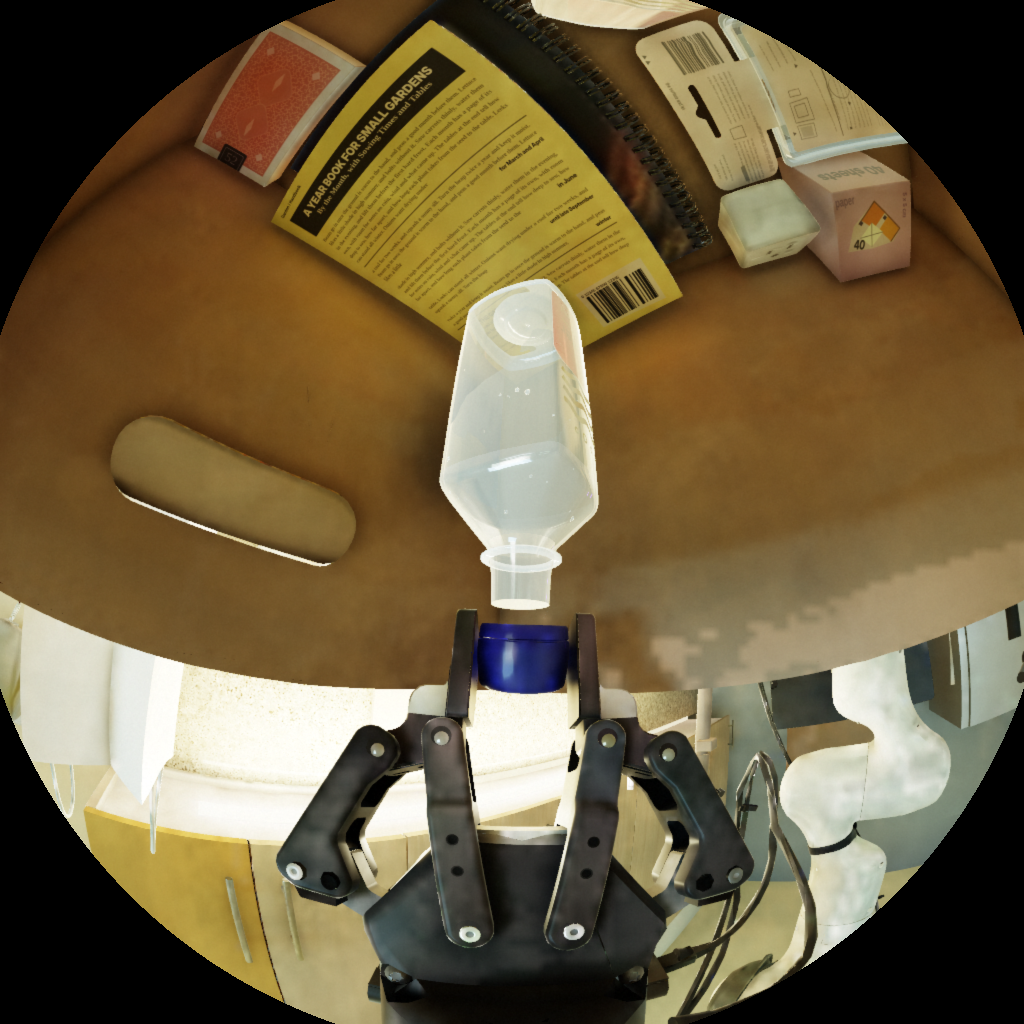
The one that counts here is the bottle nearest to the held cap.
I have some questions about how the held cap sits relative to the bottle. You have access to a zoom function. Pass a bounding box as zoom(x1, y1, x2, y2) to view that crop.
zoom(420, 510, 610, 700)
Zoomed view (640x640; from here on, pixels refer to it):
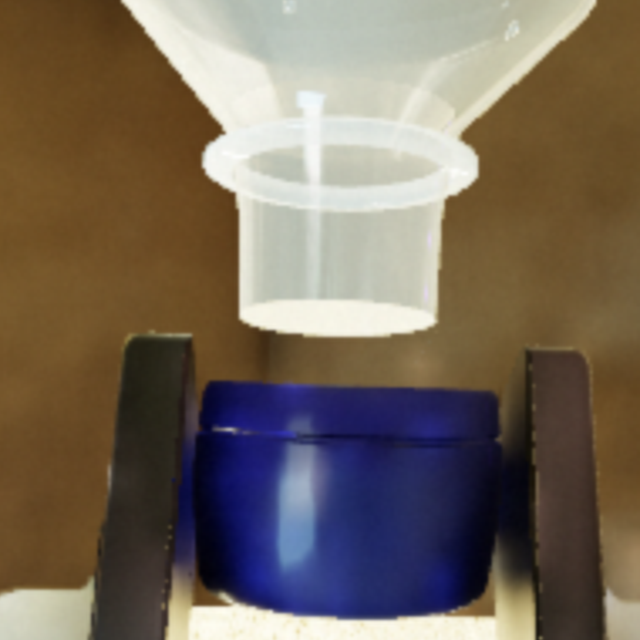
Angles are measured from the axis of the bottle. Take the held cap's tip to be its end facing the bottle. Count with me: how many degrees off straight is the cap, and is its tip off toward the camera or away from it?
7 degrees, toward the camera.
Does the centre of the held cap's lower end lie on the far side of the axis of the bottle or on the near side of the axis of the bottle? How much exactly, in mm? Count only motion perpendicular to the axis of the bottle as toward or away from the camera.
16.4 mm to the near side
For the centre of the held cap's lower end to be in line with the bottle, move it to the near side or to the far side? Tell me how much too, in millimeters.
16.4 mm to the far side
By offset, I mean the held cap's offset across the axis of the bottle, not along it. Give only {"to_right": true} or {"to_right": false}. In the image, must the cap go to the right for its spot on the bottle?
{"to_right": false}
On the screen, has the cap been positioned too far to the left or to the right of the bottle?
It has been positioned too far to the right.
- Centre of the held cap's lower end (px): (351, 387)
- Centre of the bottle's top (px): (336, 319)
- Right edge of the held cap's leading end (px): (498, 390)
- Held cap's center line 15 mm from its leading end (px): (345, 531)
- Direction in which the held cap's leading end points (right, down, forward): [0.04, -0.95, 0.30]
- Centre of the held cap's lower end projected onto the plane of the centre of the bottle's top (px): (353, 291)
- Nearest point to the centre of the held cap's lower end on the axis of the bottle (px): (334, 404)
